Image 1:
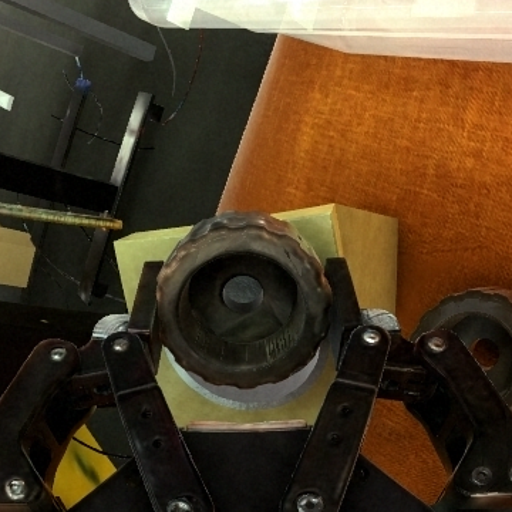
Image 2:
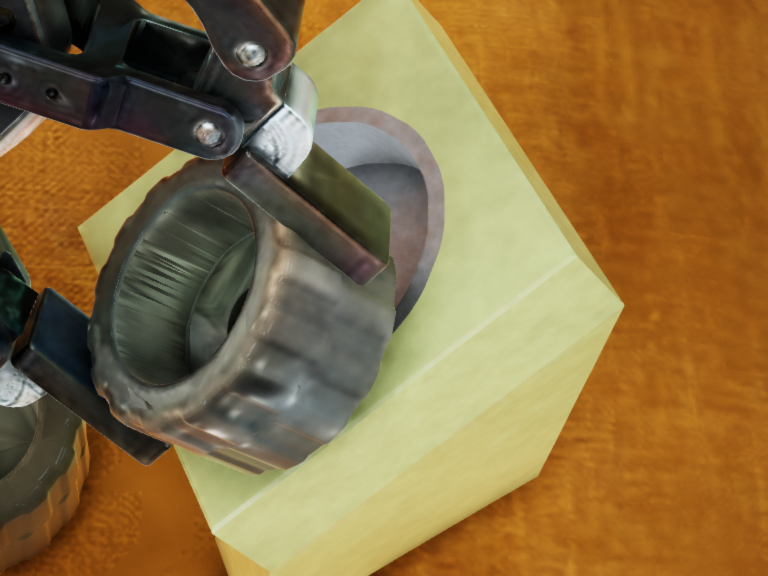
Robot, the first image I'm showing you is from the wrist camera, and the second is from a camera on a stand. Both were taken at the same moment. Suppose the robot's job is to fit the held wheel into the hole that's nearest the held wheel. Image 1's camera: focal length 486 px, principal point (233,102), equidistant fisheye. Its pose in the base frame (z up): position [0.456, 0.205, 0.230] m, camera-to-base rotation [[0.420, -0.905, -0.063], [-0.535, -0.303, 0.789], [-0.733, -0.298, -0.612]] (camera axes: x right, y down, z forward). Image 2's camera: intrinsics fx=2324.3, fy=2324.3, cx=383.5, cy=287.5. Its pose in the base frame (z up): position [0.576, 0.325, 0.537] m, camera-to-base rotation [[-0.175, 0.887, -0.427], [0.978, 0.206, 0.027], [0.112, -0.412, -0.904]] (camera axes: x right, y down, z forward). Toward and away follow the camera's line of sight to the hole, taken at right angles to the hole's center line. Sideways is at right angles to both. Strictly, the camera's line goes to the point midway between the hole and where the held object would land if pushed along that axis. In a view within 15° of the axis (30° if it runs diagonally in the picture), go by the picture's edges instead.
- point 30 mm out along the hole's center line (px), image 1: (221,370)
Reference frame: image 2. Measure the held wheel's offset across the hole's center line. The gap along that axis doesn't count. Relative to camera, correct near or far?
Far
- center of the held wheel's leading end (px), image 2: (290,335)
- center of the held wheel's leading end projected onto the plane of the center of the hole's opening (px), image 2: (312,353)
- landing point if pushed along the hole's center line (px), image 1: (248,279)
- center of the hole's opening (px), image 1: (242,338)
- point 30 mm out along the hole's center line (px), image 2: (221,184)
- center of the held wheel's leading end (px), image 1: (243,285)
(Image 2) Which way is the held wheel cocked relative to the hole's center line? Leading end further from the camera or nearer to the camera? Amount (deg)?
6° nearer
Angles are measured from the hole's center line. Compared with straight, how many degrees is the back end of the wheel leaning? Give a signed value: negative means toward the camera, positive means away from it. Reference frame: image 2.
+6°
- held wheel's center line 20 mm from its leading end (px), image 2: (220,303)
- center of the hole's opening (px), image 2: (298,251)
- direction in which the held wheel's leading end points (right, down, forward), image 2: [0.68, 0.34, 0.65]
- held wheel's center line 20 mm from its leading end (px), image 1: (242,303)
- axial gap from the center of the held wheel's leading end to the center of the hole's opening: 8.7 mm
